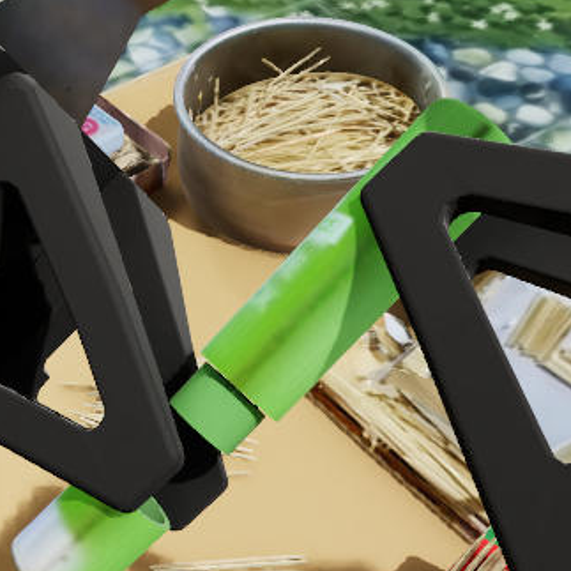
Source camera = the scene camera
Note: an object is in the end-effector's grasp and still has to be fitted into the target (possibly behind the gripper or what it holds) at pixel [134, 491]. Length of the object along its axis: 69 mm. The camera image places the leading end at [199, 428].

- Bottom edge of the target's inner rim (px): [164, 523]
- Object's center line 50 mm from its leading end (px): [398, 218]
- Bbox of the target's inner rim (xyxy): [103, 460, 164, 523]
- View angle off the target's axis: 77.8 degrees
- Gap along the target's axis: 17.1 mm
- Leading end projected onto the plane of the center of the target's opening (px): [133, 491]
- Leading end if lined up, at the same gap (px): [199, 428]

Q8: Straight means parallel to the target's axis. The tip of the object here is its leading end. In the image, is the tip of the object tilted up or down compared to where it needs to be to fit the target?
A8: down

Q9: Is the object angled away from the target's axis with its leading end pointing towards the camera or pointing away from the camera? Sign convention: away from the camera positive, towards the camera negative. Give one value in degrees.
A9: -1.6
